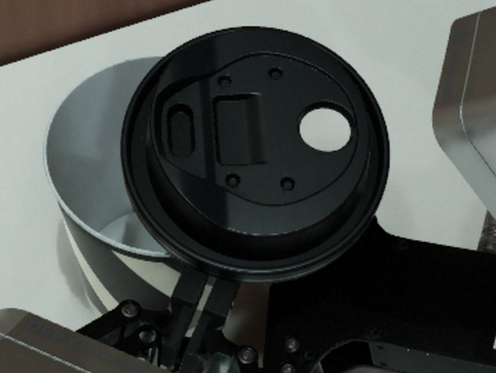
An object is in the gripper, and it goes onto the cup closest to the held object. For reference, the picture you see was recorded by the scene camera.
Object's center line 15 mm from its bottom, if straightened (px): (260, 125)
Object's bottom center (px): (254, 153)
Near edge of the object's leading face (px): (238, 282)

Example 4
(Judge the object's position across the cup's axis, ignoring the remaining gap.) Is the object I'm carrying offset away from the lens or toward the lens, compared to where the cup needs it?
It's offset toward the lens.

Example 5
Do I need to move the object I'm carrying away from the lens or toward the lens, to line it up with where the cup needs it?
I need to move it away from the lens.

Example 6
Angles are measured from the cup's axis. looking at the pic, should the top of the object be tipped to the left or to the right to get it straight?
right

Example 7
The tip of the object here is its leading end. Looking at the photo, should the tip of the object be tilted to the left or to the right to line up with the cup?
To the left.
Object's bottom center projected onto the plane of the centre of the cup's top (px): (250, 173)

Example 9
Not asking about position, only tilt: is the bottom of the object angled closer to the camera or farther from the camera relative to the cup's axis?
Farther
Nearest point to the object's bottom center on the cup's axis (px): (169, 126)
